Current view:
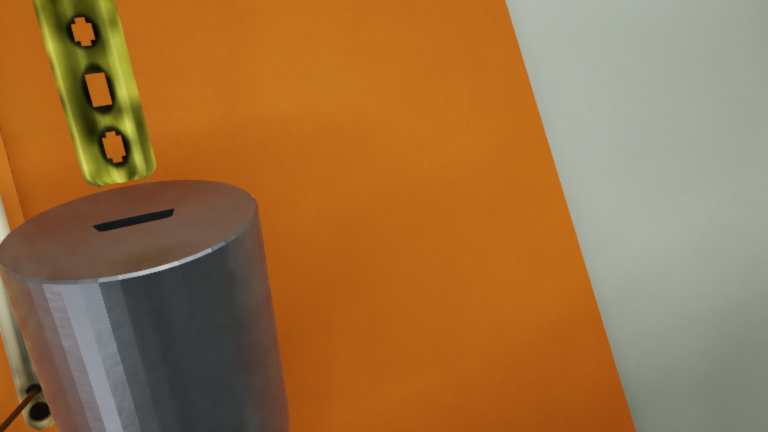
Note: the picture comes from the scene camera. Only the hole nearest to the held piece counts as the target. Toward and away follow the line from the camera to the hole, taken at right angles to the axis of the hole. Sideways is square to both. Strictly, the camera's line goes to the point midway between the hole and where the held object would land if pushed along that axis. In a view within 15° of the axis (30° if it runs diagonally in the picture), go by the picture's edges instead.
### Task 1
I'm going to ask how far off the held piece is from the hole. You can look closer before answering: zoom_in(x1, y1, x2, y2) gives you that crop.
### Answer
zoom_in(0, 0, 390, 390)
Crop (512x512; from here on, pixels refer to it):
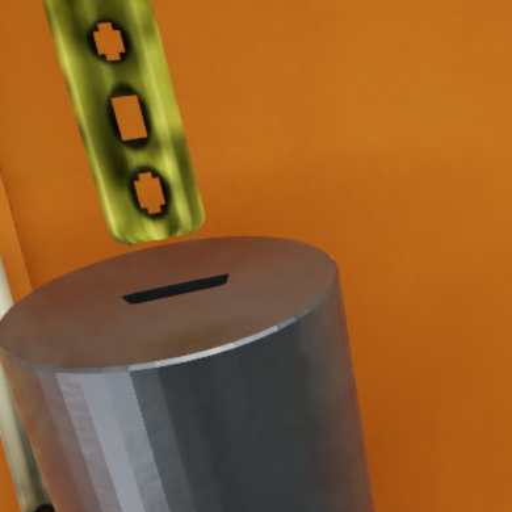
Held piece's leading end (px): [162, 238]
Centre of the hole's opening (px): [177, 289]
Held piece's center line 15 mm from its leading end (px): [135, 138]
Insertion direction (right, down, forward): [0.05, 0.92, 0.40]
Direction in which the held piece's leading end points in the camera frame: [0.14, 0.95, 0.27]
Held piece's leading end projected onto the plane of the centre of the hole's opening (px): [177, 302]
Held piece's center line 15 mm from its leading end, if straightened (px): [137, 140]

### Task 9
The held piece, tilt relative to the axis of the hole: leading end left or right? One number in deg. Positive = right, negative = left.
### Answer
+1

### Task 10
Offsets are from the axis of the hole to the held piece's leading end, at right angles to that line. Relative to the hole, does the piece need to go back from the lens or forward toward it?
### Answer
Back from the lens, 5.6 mm.

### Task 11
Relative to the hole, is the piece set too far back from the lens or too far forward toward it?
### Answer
Too far forward toward the lens, 5.6 mm.

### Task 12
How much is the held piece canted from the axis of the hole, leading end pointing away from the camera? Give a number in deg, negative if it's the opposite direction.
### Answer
-9

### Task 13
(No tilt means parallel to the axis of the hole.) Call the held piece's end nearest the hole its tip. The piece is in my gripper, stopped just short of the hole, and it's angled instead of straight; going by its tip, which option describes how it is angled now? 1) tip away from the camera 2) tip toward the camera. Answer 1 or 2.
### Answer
2
